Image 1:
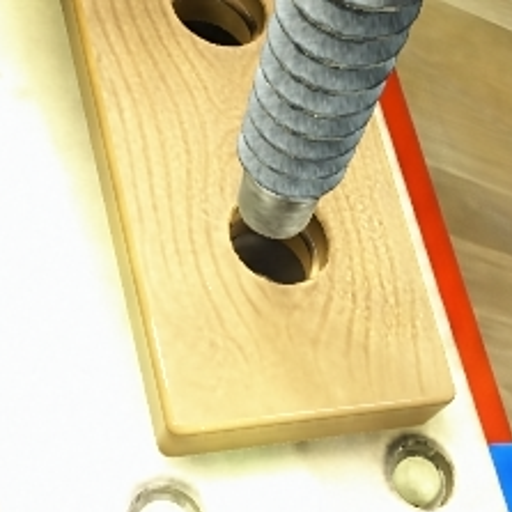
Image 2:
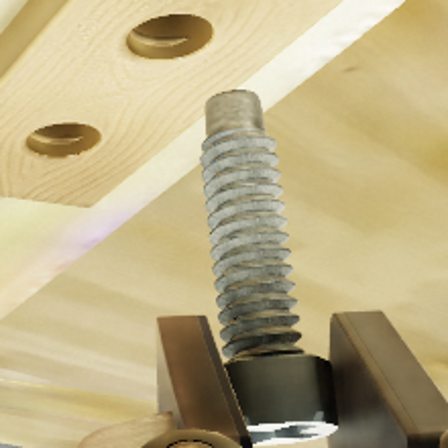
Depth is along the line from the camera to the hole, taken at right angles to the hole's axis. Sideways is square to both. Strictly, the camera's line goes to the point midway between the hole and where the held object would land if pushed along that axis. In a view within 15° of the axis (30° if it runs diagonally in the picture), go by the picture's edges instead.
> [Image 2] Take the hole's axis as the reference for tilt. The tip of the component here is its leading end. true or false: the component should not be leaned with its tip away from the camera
false
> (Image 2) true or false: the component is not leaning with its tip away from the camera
true
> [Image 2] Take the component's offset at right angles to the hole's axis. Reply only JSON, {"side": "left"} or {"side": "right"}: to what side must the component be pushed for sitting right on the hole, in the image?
{"side": "left"}
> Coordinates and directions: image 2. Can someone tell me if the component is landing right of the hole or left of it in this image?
It's landing right of it.
